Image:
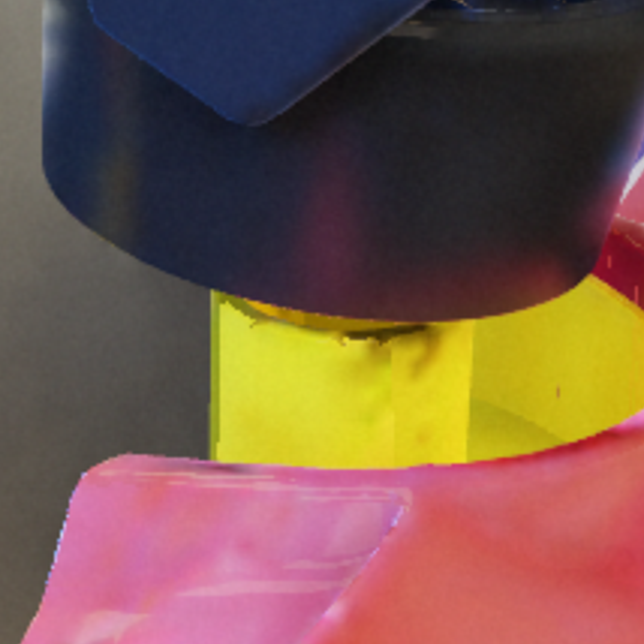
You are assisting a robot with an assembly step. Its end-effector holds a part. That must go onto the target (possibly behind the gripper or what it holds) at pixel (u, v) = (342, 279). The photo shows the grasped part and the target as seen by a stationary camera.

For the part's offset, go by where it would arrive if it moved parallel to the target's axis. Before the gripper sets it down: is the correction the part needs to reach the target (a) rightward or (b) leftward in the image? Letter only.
a

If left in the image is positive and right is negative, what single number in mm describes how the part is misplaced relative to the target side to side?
+2 mm

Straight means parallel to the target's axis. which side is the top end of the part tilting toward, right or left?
right

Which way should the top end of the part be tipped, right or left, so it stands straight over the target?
It should be tipped left.

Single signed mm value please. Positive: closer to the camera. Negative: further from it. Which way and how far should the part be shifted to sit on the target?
7

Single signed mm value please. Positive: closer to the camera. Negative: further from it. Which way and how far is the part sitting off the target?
-7

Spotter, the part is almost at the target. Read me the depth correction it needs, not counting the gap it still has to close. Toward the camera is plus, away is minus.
+7 mm
